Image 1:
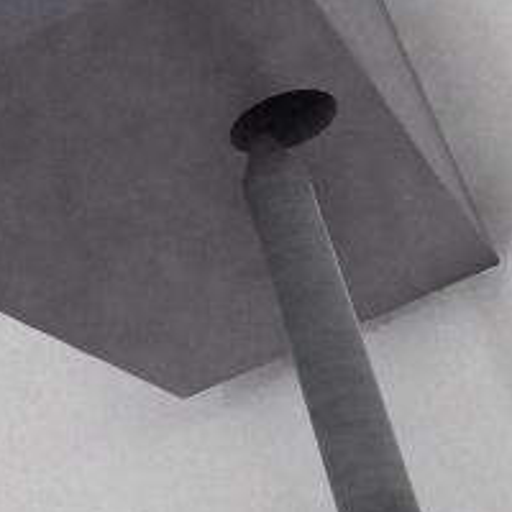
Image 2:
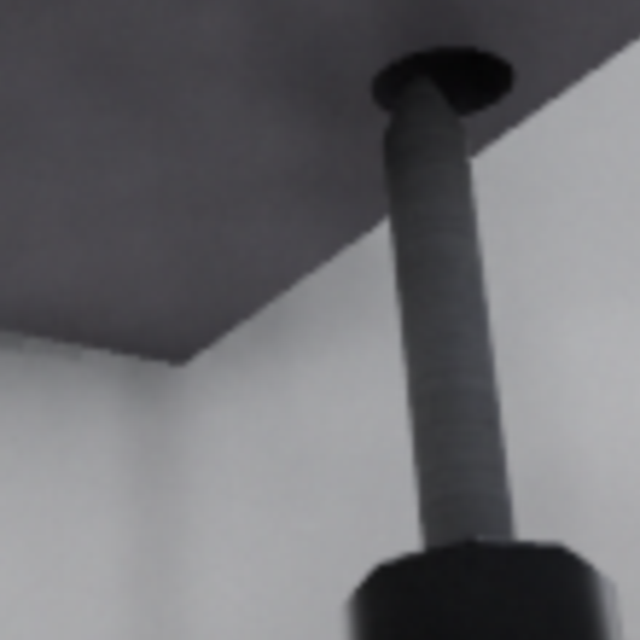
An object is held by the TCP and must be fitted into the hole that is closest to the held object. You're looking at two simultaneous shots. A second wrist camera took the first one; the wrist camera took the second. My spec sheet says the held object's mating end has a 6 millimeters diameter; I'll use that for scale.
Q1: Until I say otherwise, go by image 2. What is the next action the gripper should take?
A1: Swing the object's back end 4° left and 6° away from the camera, pivoting on its leading end. Shift the object 1.7 mm right and 1.8 mm away from the camera. Then slide it straight in.
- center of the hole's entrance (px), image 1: (283, 122)
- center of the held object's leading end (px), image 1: (261, 138)
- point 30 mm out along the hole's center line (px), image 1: (398, 432)
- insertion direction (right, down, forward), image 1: [-0.27, -0.82, 0.51]
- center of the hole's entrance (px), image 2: (441, 85)
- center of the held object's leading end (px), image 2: (418, 83)
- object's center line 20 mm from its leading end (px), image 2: (444, 317)
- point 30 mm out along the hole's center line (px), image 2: (453, 461)
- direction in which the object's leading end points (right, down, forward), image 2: [0.03, -0.92, 0.40]
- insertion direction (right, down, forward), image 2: [0.06, -0.95, 0.29]
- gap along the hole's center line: 0.8 mm
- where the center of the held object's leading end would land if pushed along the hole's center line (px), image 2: (418, 74)
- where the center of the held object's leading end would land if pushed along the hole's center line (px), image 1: (258, 131)
